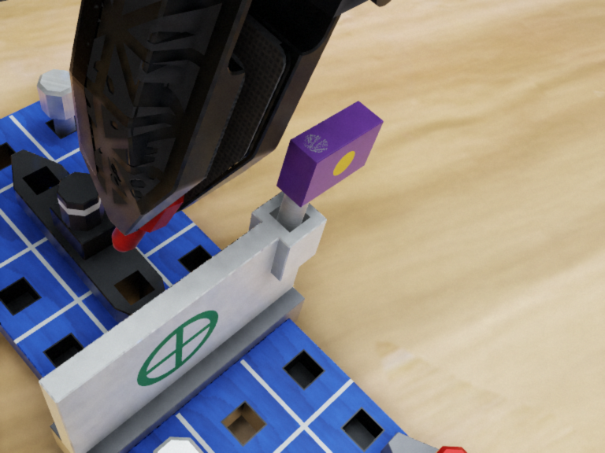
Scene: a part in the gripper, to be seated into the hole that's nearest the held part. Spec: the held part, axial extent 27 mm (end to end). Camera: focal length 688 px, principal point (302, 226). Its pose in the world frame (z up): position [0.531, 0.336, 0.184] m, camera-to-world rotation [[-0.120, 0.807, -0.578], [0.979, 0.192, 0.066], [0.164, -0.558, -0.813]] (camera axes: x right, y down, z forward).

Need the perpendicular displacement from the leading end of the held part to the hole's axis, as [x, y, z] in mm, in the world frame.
[-0.2, 2.5, 0.0]
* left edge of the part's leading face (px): (110, 243)
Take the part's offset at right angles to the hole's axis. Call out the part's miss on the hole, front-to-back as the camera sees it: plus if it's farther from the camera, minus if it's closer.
+0.6 mm
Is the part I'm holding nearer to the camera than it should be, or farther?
It's farther than it should be.
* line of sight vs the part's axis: 36°
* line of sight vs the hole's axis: 29°
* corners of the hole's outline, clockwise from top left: (113, 285), (137, 269), (155, 289), (130, 305)
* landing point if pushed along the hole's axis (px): (124, 286)
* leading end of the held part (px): (120, 244)
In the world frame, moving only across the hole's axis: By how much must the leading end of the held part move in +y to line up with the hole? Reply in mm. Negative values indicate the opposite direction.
2.5
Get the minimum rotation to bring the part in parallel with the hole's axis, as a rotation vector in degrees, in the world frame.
[21, 4, 0]
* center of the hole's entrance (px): (134, 287)
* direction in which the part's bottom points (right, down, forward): [-0.51, 0.51, 0.69]
